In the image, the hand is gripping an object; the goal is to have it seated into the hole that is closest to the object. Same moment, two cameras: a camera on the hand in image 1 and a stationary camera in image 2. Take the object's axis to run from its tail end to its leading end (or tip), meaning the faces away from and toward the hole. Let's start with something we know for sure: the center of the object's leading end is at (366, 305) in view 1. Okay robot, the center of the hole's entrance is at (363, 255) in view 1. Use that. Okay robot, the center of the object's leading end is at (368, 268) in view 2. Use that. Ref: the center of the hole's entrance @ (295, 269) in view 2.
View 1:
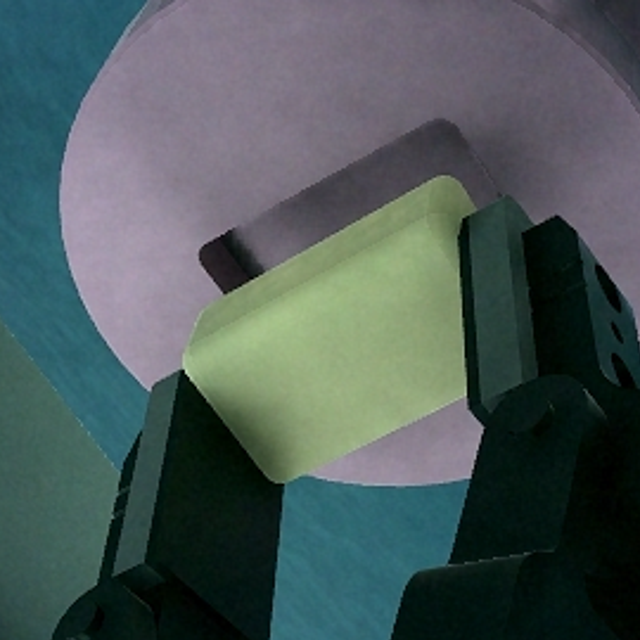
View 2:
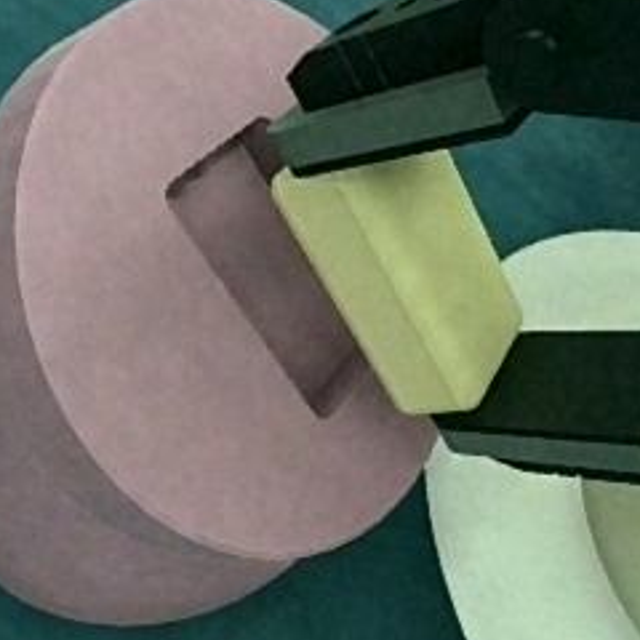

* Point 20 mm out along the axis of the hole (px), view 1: (345, 336)
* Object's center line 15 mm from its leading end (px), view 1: (353, 364)
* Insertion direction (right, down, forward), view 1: [0.13, -0.59, 0.80]
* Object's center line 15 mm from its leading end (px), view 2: (451, 252)
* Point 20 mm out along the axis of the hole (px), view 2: (387, 247)
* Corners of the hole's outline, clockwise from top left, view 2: (159, 193), (264, 106), (399, 328), (325, 430)
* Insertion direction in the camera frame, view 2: [-0.79, 0.11, 0.61]
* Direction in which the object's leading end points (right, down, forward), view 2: [-0.83, 0.11, 0.54]
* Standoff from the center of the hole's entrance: 14.5 mm
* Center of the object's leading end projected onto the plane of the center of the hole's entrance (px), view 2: (303, 282)
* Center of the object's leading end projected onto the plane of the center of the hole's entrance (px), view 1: (378, 248)
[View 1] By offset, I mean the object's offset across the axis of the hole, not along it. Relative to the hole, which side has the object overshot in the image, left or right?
Right
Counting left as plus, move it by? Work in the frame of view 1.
1.9 mm
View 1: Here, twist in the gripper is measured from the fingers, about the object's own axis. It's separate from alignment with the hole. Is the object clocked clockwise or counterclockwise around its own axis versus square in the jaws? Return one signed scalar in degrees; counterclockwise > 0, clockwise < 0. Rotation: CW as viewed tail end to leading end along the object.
0
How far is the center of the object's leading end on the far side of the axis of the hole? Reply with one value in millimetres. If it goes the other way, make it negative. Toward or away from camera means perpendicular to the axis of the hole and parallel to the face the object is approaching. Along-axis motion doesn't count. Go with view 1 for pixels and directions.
-1.8
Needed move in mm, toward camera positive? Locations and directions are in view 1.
-1.8 mm
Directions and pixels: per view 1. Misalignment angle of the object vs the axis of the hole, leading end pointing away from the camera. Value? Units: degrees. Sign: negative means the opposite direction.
4
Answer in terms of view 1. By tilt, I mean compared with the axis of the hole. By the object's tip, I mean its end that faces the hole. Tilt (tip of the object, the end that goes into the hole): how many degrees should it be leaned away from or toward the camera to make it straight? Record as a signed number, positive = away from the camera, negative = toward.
-4°
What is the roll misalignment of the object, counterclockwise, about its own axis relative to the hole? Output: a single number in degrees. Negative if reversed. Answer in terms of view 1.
0
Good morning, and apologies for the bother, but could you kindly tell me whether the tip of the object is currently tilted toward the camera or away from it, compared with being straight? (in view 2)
Toward
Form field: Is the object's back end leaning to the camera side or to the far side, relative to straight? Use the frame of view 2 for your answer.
The back end leans 4° to the far side.
